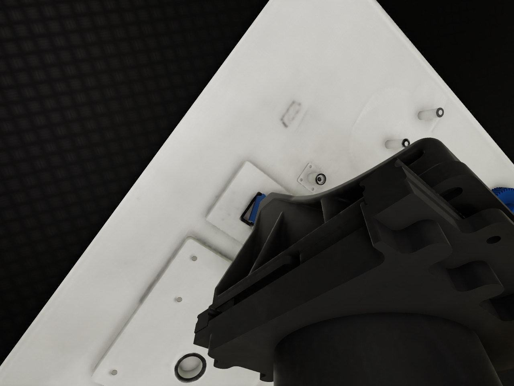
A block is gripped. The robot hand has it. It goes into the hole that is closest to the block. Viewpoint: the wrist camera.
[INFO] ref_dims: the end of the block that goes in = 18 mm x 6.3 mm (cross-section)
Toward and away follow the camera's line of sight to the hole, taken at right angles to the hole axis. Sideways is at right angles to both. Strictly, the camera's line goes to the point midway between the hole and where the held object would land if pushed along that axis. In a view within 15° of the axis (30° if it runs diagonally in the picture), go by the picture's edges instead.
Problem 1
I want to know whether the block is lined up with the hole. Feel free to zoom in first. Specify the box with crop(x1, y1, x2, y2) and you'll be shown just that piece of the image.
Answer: crop(200, 160, 300, 260)
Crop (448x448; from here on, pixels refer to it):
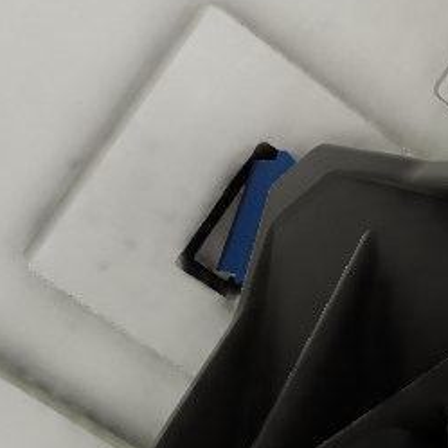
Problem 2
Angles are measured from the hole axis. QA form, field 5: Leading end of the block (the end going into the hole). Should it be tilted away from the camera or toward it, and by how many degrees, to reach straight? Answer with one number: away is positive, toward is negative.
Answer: 4.7°
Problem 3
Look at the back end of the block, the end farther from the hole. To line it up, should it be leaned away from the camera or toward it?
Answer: Toward it
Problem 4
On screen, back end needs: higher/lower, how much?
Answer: Lower, 9.9°
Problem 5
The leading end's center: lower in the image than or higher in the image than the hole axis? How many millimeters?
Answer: Higher, 0.5 mm
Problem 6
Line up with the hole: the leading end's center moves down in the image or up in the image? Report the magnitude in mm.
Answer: Down, 0.5 mm
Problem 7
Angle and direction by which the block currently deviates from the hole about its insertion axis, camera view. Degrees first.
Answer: 13.1° counterclockwise
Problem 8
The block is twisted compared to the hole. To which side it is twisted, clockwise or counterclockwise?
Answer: Counterclockwise
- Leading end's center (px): (252, 221)
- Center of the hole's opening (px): (245, 220)
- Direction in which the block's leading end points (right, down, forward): [-0.44, -0.01, 0.90]
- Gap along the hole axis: 4.5 mm
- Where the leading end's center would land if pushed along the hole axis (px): (244, 216)
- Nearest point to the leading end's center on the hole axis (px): (253, 225)
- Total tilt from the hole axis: 11.0°
